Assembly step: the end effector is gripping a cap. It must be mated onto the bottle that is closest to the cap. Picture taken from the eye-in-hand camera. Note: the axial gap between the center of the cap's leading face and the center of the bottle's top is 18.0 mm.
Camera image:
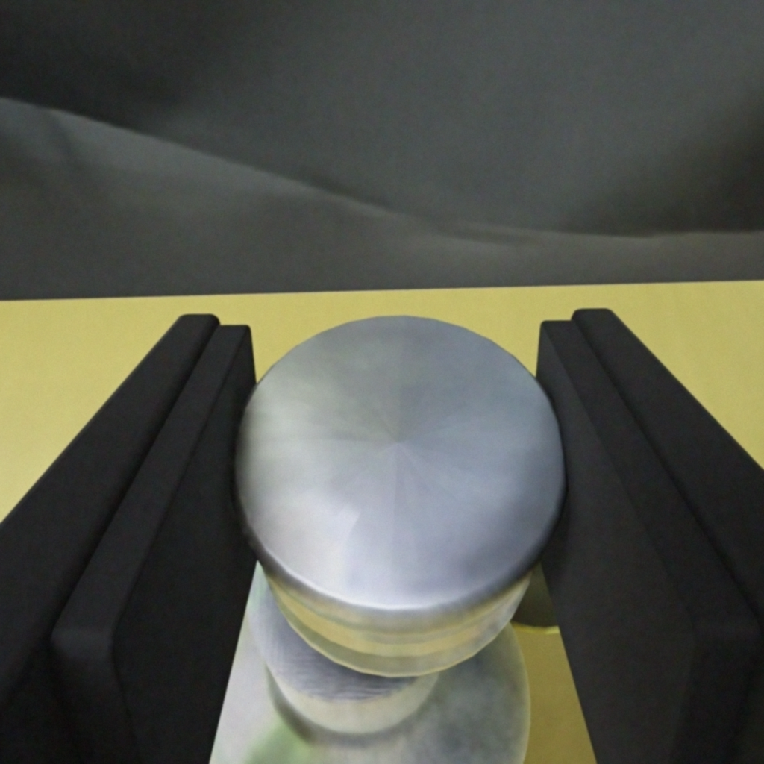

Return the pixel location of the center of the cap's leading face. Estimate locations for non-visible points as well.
[397, 539]

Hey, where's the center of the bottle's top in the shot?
[350, 590]

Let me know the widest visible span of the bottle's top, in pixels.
211 px

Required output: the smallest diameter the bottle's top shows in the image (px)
204 px

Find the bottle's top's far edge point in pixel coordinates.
[346, 495]

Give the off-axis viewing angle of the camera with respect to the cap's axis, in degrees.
21°

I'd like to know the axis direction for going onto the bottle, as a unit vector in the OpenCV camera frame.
[0.01, 0.57, 0.82]

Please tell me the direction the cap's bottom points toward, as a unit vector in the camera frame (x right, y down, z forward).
[0.01, 0.54, 0.84]

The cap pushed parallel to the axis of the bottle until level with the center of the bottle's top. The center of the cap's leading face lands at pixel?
[396, 593]

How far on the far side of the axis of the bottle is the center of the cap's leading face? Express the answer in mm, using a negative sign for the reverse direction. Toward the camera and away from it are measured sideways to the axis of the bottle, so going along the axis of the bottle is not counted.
-1

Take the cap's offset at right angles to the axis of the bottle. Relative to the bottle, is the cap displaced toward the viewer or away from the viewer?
Toward the viewer

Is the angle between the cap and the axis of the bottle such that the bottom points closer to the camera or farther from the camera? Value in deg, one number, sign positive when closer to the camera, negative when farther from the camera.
-2

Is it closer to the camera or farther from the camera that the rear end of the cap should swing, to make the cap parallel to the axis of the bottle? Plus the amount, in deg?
Farther, 2°

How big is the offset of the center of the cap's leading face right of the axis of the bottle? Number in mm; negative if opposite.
6

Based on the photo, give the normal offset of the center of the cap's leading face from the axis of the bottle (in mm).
6 mm
